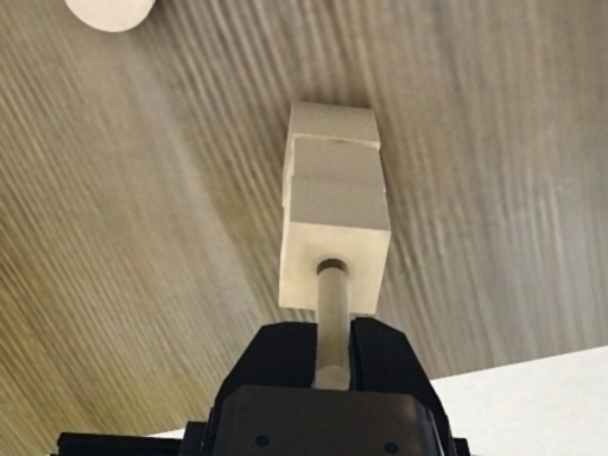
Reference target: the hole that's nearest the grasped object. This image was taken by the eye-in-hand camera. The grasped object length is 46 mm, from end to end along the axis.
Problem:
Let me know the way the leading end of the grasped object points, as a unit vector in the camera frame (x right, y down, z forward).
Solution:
[0.03, -0.42, 0.91]
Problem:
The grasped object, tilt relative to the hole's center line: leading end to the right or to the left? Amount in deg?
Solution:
right, 1.4°
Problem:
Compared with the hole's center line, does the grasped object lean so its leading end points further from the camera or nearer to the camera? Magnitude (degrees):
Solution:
further, 9.1°
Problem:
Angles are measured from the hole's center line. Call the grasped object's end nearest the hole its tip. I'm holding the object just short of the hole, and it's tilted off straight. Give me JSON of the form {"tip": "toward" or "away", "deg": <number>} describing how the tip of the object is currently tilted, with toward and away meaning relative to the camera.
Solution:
{"tip": "away", "deg": 9.1}
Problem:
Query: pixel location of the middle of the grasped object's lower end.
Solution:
(332, 280)
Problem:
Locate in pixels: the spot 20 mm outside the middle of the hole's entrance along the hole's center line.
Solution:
(335, 318)
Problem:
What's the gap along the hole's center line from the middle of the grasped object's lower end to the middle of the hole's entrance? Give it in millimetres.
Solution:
4 mm
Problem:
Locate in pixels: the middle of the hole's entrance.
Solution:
(332, 272)
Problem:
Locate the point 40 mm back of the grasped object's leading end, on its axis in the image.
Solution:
(332, 363)
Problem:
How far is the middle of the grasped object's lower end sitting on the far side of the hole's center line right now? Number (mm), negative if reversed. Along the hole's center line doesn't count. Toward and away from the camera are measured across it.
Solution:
0
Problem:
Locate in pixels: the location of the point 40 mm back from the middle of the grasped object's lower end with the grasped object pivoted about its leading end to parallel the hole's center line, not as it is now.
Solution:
(338, 384)
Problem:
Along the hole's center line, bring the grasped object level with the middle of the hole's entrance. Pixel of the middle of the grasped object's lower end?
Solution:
(331, 271)
